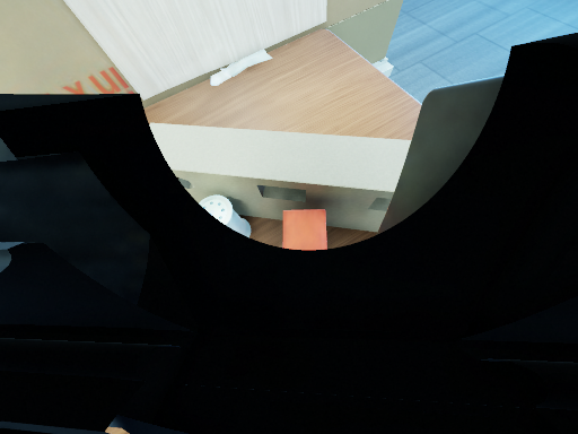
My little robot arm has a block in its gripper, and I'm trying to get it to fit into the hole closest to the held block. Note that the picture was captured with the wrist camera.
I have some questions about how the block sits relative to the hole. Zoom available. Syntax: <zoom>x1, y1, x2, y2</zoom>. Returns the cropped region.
<zoom>200, 140, 370, 310</zoom>
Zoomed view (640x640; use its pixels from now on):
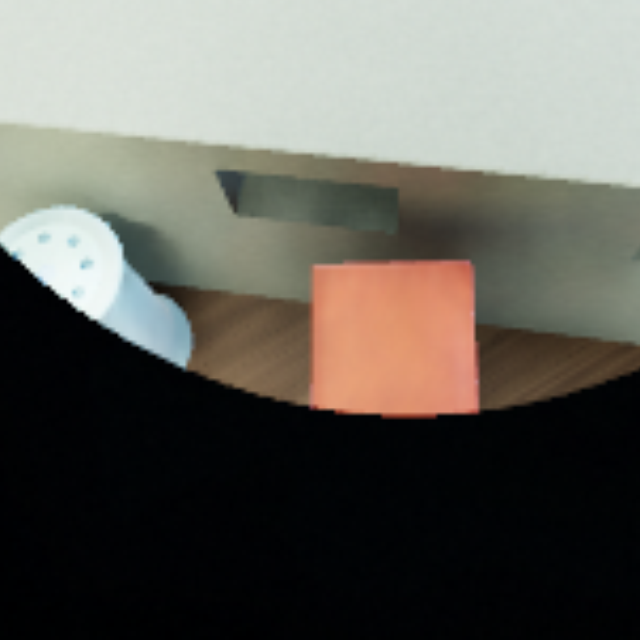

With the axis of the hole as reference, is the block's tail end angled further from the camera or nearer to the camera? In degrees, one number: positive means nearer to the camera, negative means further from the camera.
-10

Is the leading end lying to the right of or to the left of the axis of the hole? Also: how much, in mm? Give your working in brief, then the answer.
Leading end at (391, 269), hole at (309, 202)
Gap along the axis ≈ 8.7 mm
Pushed straight in, it lands at (397, 227)
Its miss has a component of 90.2 px to the right
Scale that way ≈ 5.35 px/mm
Offset = 90.2 / 5.35 = 16.9 mm
Answer: 16.9 mm right

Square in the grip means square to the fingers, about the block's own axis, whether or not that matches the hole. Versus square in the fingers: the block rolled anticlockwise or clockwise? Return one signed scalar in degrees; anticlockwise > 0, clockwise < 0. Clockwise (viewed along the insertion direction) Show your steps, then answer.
Across its leading end, its midline runs from (315, 271) to (468, 268)
Square in the fingers, that would run from (316, 272) to (468, 267)
So it's rolled about 2° clockwise
Answer: -2

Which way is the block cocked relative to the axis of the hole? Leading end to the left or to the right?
left
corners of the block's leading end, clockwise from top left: (311, 264), (472, 260), (464, 275), (319, 278)
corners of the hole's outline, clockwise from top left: (213, 168), (398, 187), (397, 234), (234, 215)
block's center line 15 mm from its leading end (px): (392, 351)
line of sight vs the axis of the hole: 63 degrees
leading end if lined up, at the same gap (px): (301, 245)
